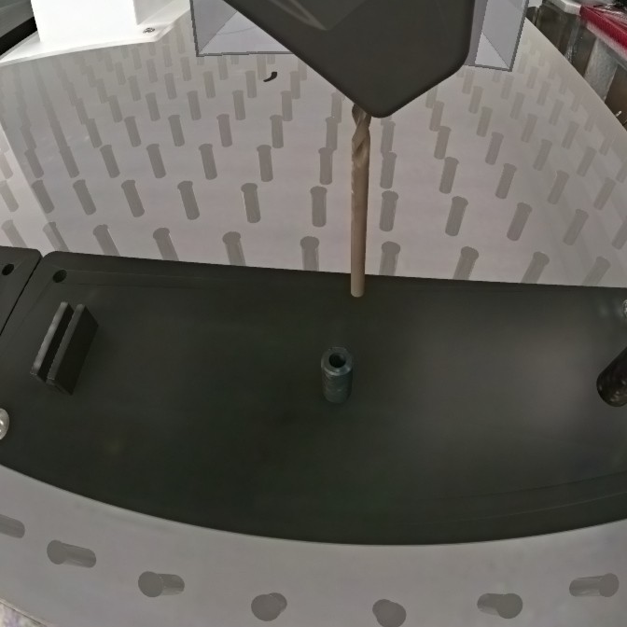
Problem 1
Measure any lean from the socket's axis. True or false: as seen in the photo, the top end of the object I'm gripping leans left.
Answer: True
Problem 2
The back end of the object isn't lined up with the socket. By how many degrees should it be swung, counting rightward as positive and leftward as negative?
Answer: +2°
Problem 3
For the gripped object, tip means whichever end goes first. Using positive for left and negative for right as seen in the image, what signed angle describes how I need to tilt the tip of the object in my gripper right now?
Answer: 2°
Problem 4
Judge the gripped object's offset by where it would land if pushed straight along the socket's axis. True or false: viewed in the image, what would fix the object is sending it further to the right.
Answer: False
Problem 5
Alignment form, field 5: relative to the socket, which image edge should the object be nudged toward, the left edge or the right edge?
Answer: Left edge
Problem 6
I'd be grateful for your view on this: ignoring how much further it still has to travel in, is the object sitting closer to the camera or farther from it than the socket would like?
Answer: farther
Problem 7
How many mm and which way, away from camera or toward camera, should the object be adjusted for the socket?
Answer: 5.1 mm toward the camera.
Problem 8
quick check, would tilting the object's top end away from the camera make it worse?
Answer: no
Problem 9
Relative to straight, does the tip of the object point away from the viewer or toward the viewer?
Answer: away
